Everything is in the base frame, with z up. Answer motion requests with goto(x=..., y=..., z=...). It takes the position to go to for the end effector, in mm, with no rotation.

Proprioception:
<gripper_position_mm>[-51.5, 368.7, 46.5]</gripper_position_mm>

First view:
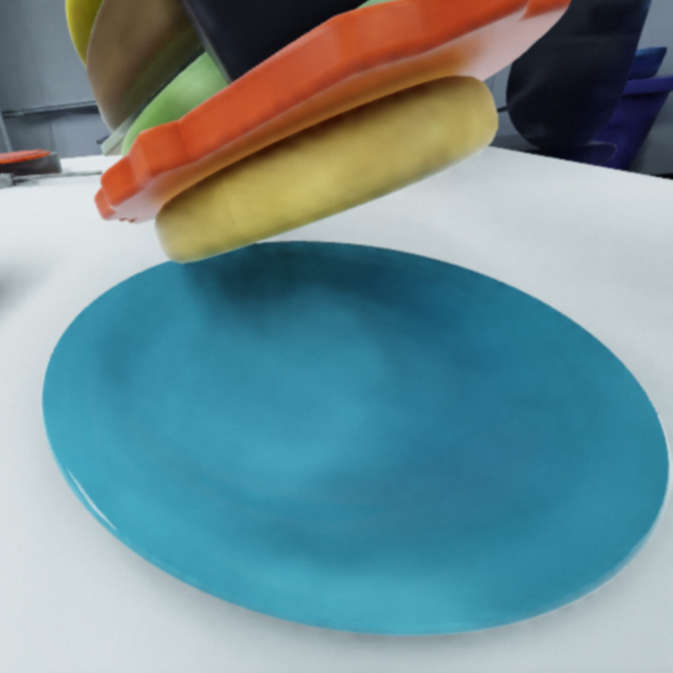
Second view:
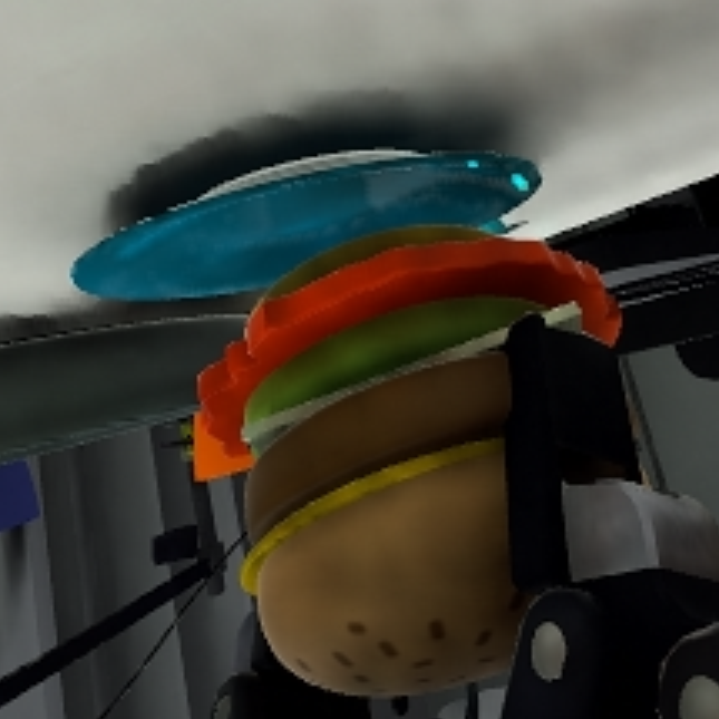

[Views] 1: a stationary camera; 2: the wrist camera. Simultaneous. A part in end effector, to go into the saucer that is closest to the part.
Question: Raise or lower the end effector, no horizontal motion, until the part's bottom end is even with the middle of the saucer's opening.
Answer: goto(x=-51.5, y=368.7, z=28.0)
